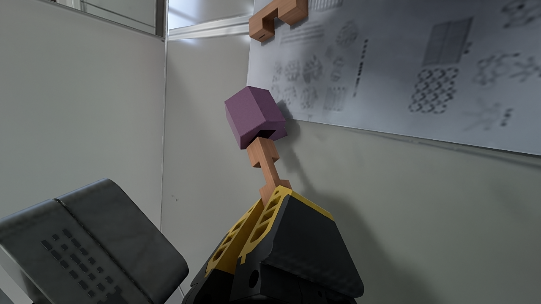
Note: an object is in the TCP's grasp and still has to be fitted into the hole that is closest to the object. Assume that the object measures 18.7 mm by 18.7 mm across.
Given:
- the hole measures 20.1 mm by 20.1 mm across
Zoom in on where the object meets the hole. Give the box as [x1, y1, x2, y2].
[220, 110, 320, 210]
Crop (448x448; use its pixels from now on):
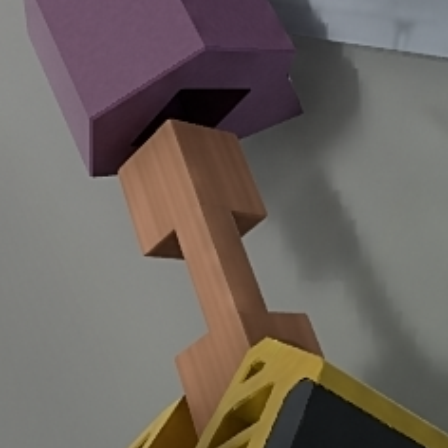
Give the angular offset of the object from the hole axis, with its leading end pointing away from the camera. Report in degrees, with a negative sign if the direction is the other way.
+9.4
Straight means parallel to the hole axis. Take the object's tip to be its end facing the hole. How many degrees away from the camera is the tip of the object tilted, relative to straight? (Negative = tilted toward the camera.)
9.4°
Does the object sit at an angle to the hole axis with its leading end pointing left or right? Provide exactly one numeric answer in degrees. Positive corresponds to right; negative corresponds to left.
+5.3
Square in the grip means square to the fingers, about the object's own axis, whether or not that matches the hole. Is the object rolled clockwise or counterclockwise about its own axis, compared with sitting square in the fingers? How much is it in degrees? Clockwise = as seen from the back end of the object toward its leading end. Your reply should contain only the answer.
1.3° counterclockwise
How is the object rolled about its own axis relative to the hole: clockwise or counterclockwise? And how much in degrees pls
5.5° clockwise
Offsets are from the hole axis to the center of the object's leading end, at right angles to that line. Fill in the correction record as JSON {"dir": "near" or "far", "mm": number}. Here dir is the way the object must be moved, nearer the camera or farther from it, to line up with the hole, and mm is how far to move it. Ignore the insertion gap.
{"dir": "near", "mm": 1.7}
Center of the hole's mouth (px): (191, 117)
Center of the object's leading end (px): (176, 151)
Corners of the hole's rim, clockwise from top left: (181, 88), (253, 88), (199, 142), (128, 147)
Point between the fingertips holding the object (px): (244, 384)
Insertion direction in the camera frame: [-0.42, -0.85, 0.32]
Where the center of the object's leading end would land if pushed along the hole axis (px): (167, 132)
